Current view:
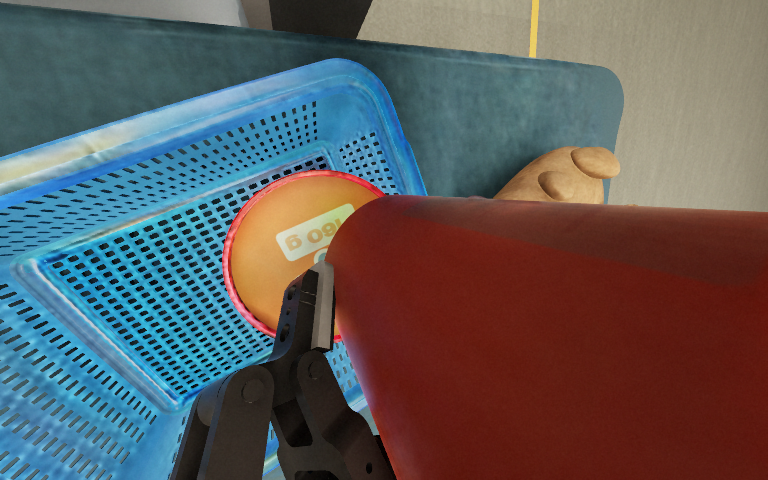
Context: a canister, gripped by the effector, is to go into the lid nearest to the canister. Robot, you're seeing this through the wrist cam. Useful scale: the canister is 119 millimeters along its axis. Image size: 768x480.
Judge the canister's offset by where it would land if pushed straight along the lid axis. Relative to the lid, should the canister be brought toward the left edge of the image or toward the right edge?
It should be brought toward the left edge.
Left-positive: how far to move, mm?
33.7 mm
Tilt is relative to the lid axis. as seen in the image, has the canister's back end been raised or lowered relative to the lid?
it's been lowered.
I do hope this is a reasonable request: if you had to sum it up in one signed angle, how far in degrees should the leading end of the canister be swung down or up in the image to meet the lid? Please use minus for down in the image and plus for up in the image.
-6°
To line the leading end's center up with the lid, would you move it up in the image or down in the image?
down
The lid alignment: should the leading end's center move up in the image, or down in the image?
down
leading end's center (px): [390, 264]
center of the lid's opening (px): [328, 264]
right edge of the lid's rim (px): [407, 255]
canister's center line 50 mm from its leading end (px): [451, 307]
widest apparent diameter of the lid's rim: 181 px
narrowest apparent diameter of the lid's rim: 165 px
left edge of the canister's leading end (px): [321, 279]
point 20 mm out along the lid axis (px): [333, 275]
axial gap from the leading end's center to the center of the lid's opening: 20.8 mm
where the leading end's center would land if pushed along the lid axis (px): [378, 254]
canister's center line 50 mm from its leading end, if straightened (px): [434, 301]
